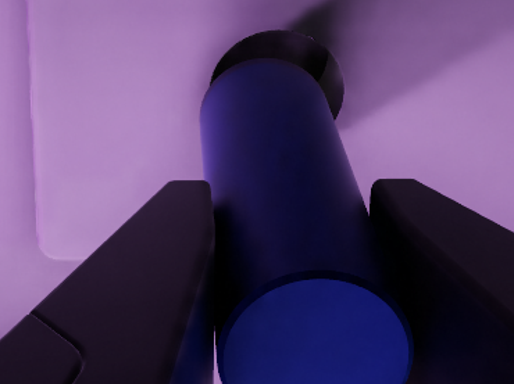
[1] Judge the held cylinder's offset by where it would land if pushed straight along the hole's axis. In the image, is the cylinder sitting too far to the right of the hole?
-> No

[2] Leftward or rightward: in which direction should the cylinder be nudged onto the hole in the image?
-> Rightward

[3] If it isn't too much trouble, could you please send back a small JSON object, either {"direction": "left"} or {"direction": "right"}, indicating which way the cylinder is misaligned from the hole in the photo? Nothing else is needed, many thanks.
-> {"direction": "left"}

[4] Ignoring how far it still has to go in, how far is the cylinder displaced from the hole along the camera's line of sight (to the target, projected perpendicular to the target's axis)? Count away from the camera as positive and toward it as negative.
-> +1.8 mm
